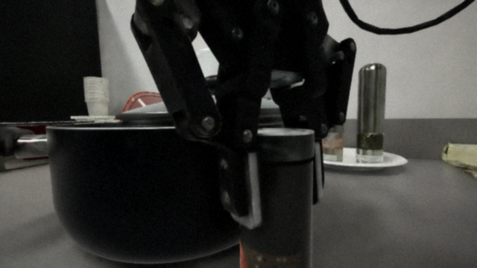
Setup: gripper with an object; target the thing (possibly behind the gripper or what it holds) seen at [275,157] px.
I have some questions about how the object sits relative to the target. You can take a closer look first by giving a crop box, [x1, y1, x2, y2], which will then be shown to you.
[240, 80, 400, 240]
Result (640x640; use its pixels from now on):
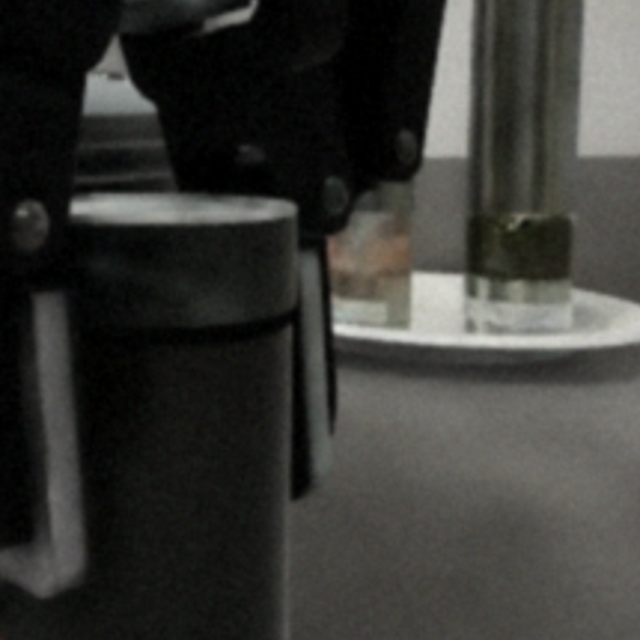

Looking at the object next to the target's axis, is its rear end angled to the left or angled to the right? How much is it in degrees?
0 deg

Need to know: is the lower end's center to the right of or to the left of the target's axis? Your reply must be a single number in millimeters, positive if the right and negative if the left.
0.2
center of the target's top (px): (139, 311)
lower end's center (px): (141, 295)
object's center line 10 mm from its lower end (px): (141, 223)
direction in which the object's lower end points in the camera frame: [0.01, 1.00, 0.08]
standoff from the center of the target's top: 2.2 mm
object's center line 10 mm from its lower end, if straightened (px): (141, 223)
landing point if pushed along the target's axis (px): (141, 310)
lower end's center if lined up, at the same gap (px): (139, 295)
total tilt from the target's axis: 0 deg
